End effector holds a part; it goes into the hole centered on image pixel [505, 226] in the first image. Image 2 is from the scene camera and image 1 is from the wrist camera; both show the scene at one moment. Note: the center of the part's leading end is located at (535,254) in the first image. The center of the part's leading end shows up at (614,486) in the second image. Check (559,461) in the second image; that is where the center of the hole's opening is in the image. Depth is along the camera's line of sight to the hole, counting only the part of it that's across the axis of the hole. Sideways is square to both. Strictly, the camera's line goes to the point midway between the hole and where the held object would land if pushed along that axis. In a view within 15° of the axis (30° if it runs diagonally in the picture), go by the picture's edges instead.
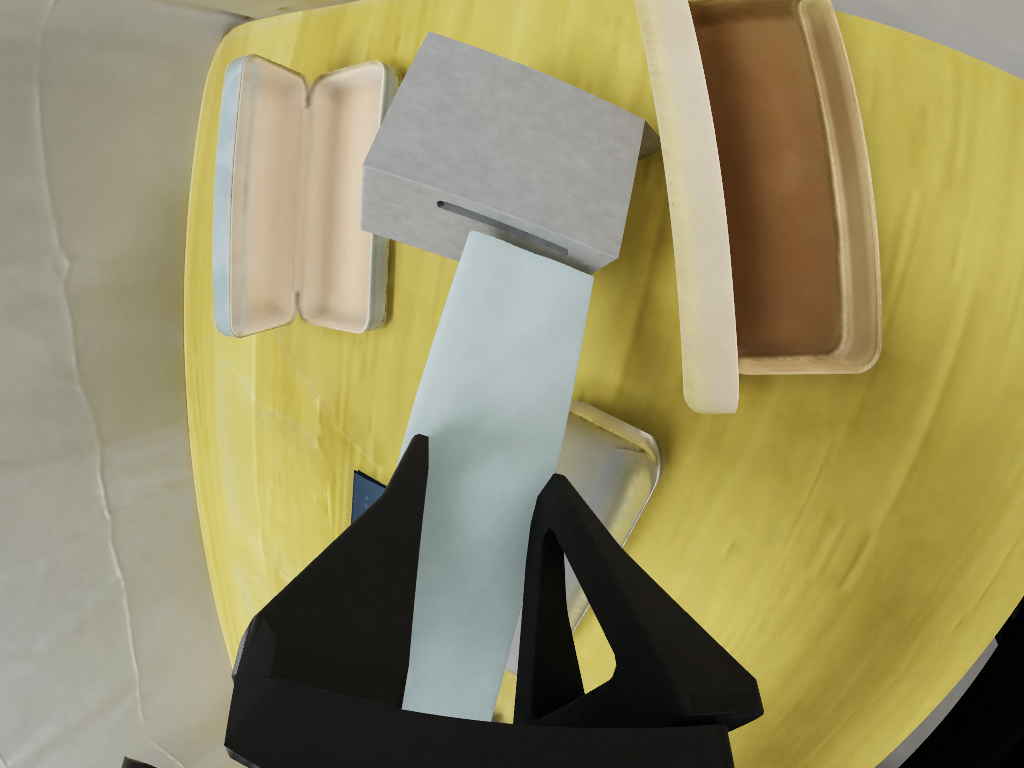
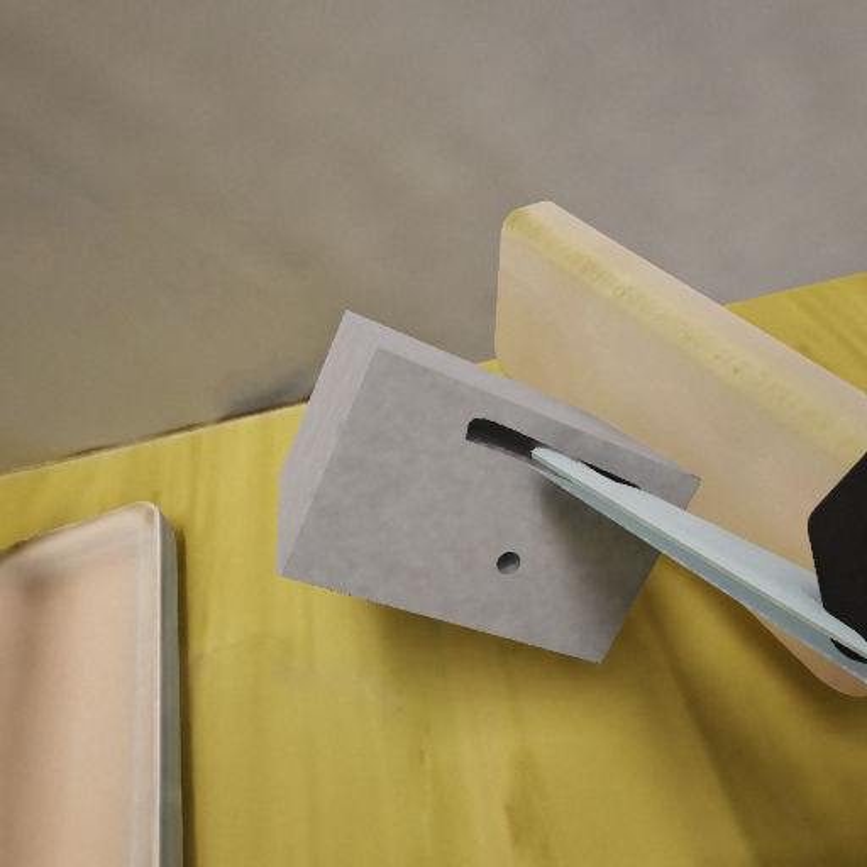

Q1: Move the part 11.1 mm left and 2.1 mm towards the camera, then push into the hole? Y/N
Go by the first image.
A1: No. Tilt the part's tail end 6° away from the camera, pivoting on its leading end. Then make that move, and push it straight in.
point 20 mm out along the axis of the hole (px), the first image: (487,286)
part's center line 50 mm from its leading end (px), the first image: (496,412)
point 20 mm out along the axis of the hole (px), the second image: (603,498)
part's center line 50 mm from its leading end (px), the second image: (810,593)
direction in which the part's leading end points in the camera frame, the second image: [-0.25, -0.20, 0.95]
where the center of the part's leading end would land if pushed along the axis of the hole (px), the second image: (602,477)
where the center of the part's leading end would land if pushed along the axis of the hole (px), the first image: (539,239)
